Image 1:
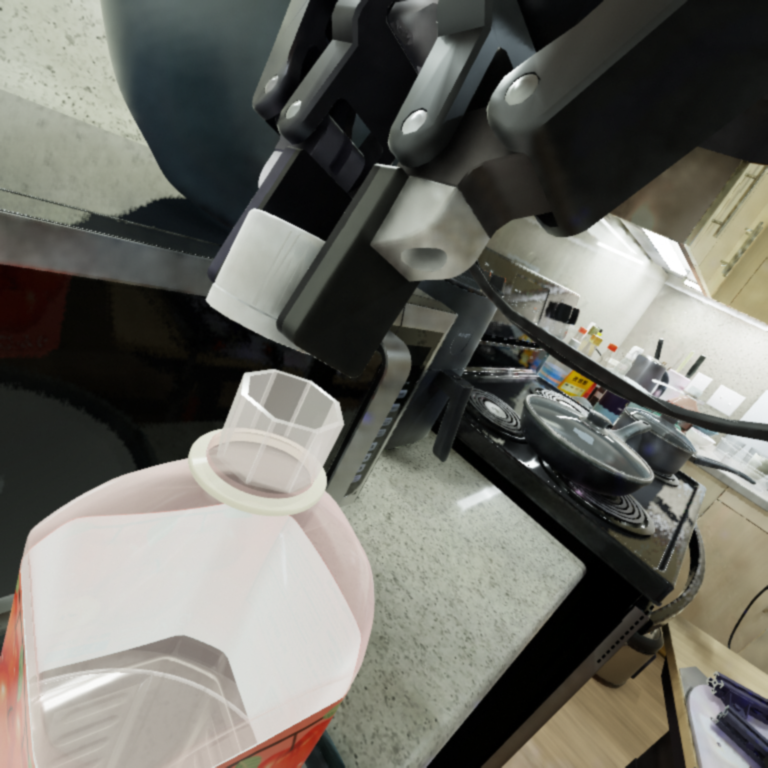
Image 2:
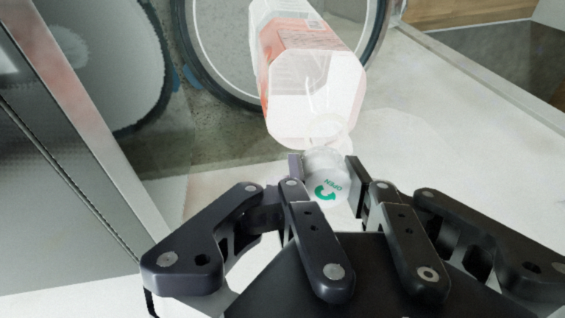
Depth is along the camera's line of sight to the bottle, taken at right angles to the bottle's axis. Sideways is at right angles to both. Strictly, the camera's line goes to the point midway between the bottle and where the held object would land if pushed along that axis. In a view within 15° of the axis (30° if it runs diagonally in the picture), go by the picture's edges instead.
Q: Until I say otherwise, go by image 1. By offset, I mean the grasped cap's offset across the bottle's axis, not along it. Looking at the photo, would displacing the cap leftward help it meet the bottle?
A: No
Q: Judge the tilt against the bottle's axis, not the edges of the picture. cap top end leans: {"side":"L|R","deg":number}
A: {"side":"R","deg":2}
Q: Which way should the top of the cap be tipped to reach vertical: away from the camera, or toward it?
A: toward
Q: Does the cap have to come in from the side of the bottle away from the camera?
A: Yes
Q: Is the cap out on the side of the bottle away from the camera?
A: Yes
